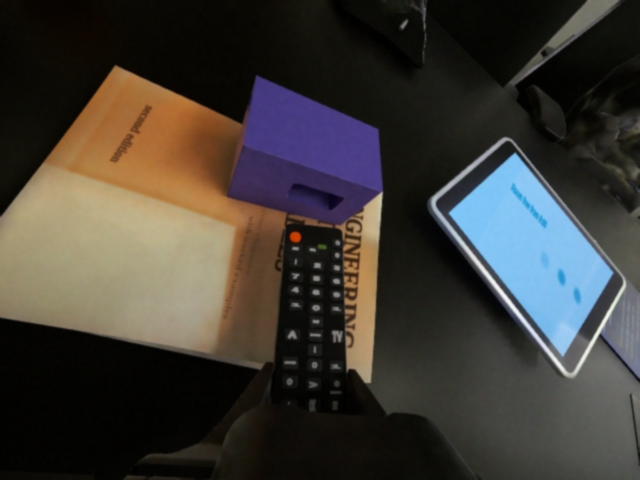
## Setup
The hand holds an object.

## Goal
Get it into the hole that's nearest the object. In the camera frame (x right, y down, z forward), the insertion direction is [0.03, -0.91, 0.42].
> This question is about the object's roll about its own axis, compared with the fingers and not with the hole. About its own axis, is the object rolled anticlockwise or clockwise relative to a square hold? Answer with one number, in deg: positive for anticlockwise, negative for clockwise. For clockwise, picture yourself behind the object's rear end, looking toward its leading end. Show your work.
Across its leading end, its midline runs from (286, 227) to (337, 233)
Square in the fingers, that would run from (286, 228) to (338, 231)
So it's rolled about 7° clockwise
So: -7
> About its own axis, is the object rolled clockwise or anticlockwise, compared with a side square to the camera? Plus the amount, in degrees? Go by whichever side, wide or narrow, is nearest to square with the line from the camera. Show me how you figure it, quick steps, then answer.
Across its leading end, its midline runs from (286, 227) to (337, 233)
Square to the camera, that would run from (286, 229) to (338, 231)
So it's rolled about 12° clockwise
So: clockwise, 12°
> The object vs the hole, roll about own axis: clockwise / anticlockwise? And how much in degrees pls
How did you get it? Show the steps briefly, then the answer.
Across its leading end, its midline runs from (286, 227) to (337, 233)
Matched to the hole, that would run from (287, 225) to (335, 234)
So it's rolled about 12° anticlockwise
So: anticlockwise, 12°
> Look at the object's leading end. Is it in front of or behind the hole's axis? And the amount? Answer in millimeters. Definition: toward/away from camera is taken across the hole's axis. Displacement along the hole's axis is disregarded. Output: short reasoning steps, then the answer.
Leading end at (312, 230), hole at (314, 198)
Gap along the axis ≈ 28.6 mm
Pushed straight in, it lands at (314, 195)
Its miss has a component of 2.4 px toward the viewer
Scale that way ≈ 0.75 px/mm
Offset = 2.4 / 0.75 = 3.2 mm
So: in front, 3.2 mm
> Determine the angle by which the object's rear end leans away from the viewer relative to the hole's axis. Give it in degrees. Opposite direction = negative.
4
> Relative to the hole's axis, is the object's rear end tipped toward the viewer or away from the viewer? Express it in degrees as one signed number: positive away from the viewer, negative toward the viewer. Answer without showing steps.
4
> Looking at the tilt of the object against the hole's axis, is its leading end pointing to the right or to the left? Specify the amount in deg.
left, 1°
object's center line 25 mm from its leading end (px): (311, 265)
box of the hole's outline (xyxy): [286, 183, 344, 209]
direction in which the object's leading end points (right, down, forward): [0.02, -0.94, 0.35]
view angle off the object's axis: 67°
